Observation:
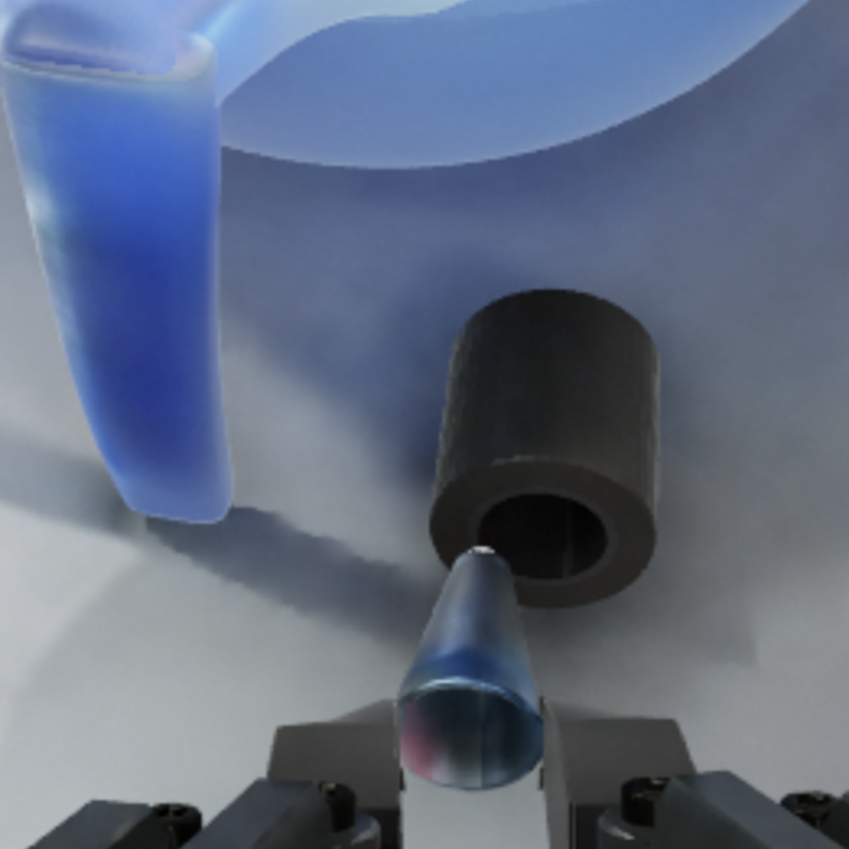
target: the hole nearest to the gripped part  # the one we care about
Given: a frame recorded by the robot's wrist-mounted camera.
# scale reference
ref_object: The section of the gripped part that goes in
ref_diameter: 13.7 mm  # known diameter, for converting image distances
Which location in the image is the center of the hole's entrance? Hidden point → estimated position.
(542, 537)
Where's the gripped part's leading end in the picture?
(482, 558)
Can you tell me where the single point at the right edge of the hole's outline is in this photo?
(607, 543)
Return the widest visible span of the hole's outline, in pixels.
130
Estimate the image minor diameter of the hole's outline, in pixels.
85
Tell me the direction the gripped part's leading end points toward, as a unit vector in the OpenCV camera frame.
[0.10, -0.61, 0.79]
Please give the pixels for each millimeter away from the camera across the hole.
5.0
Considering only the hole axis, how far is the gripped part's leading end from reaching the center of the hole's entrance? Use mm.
10.5 mm
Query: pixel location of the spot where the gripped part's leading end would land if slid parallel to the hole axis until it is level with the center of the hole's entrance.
(488, 497)
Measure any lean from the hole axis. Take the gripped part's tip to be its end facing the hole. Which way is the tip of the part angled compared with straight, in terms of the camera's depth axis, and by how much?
Away from the camera, 8°
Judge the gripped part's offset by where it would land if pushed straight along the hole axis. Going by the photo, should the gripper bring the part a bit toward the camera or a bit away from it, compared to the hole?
A bit away from the camera, 6.9 mm.
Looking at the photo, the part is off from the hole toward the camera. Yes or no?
Yes
